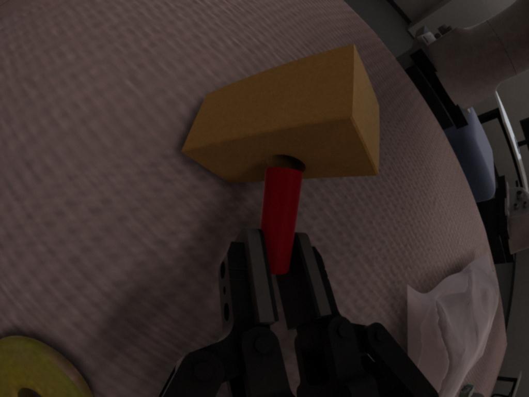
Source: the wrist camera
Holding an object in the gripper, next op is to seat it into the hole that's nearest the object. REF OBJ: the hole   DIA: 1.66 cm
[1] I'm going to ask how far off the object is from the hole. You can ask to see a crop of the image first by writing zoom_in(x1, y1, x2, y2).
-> zoom_in(190, 110, 380, 300)
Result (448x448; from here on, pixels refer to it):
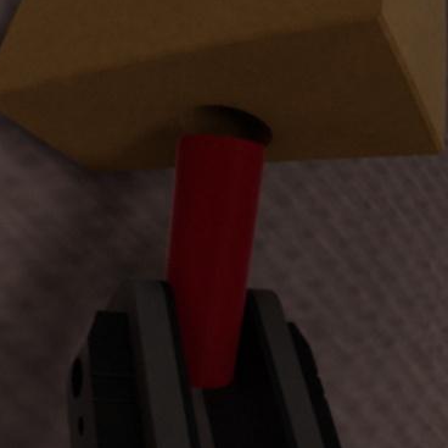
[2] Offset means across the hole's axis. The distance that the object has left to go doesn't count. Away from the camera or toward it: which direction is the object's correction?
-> Away from the camera.
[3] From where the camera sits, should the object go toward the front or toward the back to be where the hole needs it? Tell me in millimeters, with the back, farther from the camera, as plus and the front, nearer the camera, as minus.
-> +2 mm
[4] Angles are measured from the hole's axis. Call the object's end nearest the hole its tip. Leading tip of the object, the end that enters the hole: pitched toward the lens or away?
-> Toward the lens
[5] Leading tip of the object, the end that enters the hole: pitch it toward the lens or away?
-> Away
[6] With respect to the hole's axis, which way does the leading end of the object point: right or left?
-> left
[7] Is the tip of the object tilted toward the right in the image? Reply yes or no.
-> no
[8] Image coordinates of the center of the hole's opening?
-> (226, 129)
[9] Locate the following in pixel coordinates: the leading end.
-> (221, 144)
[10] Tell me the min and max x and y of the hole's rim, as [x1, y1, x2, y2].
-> [180, 104, 272, 151]
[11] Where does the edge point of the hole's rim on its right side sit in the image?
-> (272, 140)
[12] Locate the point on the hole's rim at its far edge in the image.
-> (221, 148)
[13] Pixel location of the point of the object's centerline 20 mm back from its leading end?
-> (208, 261)
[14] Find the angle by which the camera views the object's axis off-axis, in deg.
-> 80.1°
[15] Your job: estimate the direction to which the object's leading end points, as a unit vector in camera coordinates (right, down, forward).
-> [0.12, -0.99, 0.05]
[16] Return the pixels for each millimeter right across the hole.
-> 5.7
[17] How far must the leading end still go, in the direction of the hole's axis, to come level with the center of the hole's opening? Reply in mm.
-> 4 mm
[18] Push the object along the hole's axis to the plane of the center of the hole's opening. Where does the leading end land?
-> (226, 123)
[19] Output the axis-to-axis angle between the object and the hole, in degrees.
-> 16.6°
